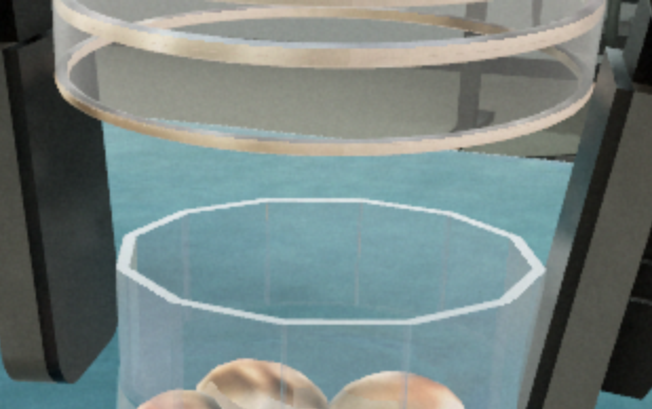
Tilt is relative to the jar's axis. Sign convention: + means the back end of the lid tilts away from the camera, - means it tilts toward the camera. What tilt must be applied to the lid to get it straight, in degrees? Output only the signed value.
+5
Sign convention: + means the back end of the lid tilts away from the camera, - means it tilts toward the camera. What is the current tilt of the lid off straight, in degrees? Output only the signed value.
-5
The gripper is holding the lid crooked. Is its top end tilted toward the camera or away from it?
toward
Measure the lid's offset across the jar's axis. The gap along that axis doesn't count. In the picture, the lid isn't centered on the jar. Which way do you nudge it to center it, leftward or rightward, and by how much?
Rightward, 1 mm
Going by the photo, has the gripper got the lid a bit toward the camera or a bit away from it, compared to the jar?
A bit toward the camera, 5 mm.
